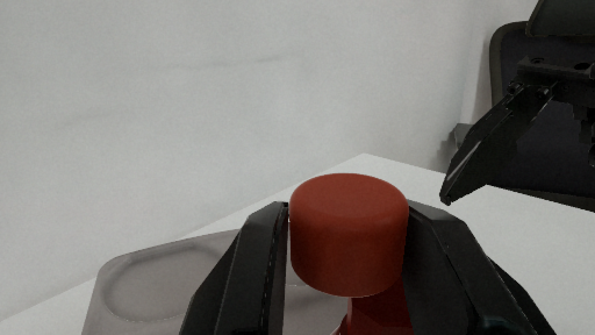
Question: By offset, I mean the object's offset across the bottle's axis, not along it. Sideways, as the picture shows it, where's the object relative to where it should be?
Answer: Too far left
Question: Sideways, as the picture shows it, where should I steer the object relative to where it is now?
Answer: Further right
